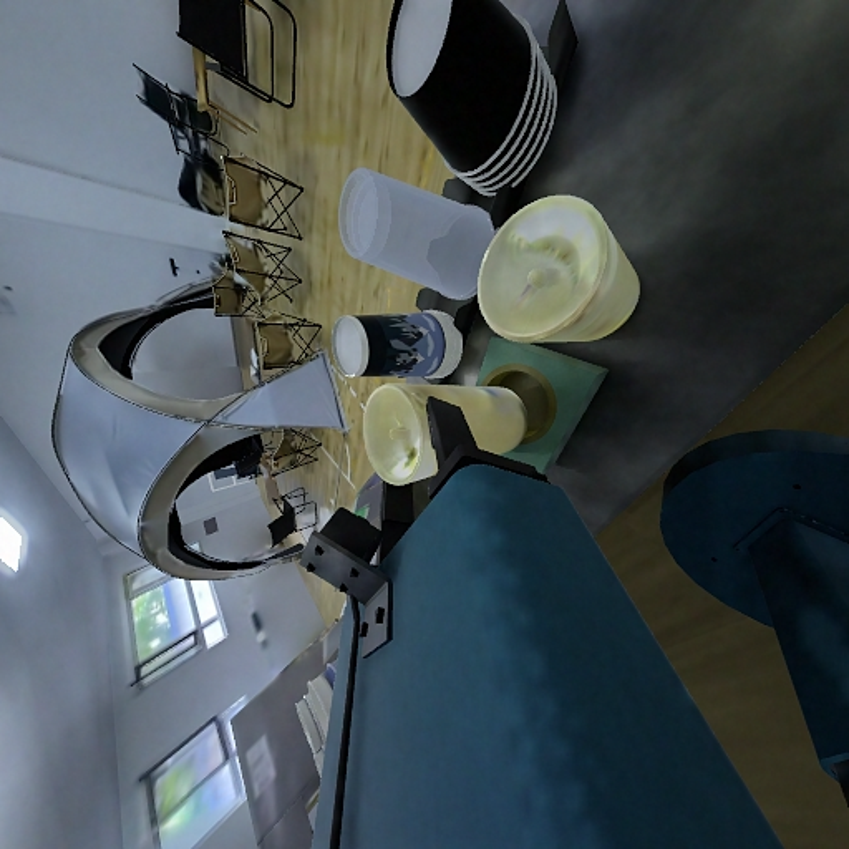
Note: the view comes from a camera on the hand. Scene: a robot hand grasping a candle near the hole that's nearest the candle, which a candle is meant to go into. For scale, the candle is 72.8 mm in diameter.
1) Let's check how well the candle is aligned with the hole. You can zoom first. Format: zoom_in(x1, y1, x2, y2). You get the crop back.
zoom_in(370, 350, 630, 610)
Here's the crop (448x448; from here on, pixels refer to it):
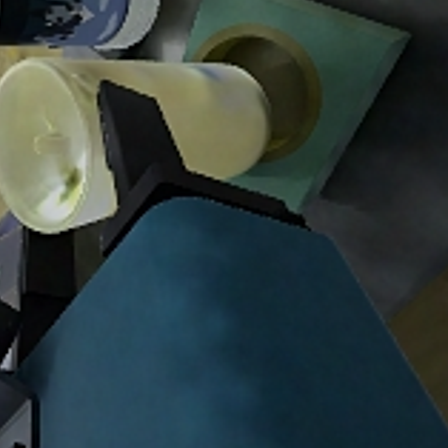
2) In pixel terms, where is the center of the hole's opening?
(245, 95)
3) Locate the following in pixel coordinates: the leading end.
(217, 121)
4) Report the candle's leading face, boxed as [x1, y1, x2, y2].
[172, 64, 272, 176]
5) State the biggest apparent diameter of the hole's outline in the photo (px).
119 px
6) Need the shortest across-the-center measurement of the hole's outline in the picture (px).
112 px
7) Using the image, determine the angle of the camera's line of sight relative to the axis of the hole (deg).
27.1 degrees
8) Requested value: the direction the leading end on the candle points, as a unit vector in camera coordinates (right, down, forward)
[0.72, -0.08, 0.69]
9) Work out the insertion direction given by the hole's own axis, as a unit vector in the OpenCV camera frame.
[0.69, -0.23, 0.69]
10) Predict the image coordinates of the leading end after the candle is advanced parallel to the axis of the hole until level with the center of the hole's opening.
(223, 118)
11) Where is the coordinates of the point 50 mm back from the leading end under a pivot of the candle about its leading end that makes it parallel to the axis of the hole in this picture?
(174, 140)
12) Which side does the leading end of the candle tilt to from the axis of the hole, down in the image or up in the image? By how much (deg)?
Down, 8.6 degrees
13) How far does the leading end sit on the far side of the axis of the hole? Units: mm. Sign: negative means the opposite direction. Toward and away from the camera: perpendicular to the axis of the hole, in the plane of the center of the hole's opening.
21
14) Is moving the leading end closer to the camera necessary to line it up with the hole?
Yes
